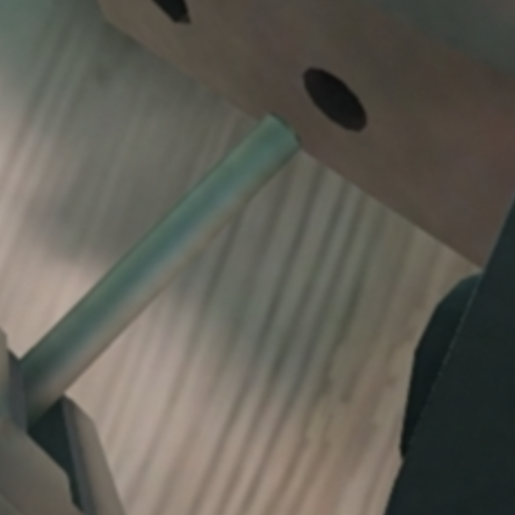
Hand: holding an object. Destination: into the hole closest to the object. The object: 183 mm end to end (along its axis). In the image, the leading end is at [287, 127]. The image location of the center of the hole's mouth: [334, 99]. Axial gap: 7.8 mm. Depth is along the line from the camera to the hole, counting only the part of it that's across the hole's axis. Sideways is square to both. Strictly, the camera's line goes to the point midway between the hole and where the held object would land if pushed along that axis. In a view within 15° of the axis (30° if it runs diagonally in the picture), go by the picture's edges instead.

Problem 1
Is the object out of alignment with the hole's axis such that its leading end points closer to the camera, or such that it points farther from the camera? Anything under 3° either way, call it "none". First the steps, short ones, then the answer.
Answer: If it were straight, the object would be seen about 67° from end-on
It's seen about 80° from end-on
Its back end leans 80 - 67 = 13° farther from the camera, so its leading end points closer to the camera
Final answer: Closer
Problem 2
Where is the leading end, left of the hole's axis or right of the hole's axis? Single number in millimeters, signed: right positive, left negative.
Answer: -1.9
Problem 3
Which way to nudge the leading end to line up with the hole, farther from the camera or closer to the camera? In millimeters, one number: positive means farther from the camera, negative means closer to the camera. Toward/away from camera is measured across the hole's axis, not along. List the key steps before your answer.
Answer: Leading end at [287, 127], hole at [334, 99]
Gap along the axis ≈ 7.8 mm
Pushed straight in, it lands at [325, 88]
Its miss has a component of 1.3 px closer to the camera
Scale that way ≈ 3.28 px/mm
Offset = 1.3 / 3.28 = 0.4 mm
Final answer: 0.4
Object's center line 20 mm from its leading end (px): [172, 244]
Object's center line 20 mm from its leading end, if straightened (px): [175, 241]
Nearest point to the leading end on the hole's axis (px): [297, 138]
